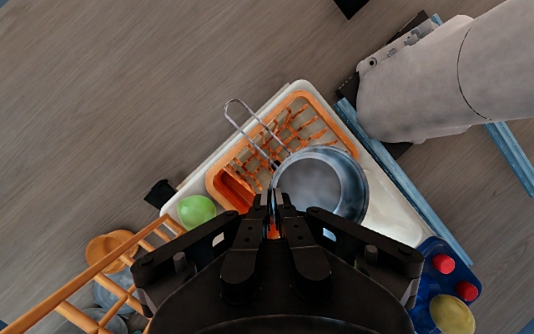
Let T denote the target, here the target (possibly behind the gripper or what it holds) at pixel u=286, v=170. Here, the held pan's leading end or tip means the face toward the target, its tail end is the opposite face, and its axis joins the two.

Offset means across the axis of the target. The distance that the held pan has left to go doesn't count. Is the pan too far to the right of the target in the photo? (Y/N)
Y

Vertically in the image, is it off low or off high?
Low

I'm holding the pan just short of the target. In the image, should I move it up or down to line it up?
up
